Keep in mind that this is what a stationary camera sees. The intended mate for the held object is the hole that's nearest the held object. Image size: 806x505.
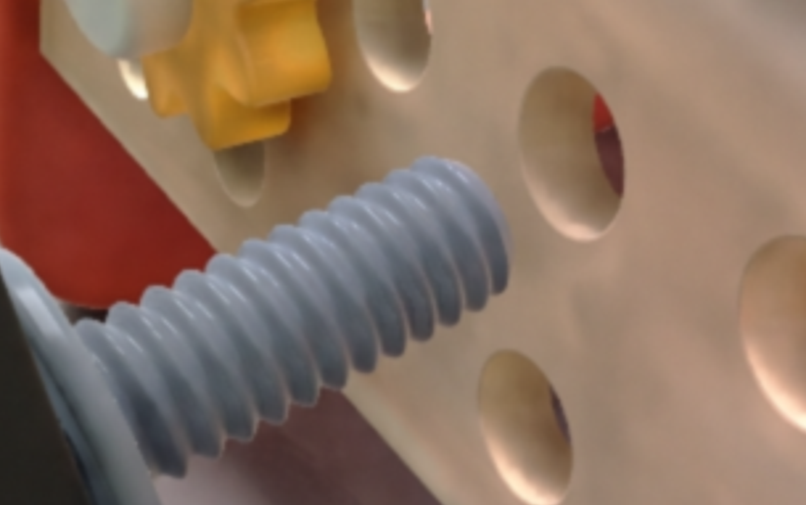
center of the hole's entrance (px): [569, 153]
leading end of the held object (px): [479, 219]
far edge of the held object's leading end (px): [449, 223]
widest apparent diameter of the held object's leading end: 146 px
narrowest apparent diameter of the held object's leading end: 58 px
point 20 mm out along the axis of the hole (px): [389, 193]
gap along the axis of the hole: 8 mm
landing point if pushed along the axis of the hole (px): [549, 202]

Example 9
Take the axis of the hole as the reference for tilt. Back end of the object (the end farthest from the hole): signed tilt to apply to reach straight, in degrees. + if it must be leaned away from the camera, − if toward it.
-7°

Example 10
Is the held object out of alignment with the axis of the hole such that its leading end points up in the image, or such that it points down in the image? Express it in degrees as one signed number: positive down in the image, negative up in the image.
-13

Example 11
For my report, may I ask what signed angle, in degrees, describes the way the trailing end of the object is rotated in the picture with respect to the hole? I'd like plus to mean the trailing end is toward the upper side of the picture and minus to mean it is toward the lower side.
-13°

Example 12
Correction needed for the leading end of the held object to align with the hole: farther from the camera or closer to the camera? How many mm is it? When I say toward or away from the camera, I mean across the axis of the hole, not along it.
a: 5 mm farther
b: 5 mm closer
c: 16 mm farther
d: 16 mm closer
b

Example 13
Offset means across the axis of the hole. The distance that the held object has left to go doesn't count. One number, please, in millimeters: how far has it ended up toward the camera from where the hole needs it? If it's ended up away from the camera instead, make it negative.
-5 mm
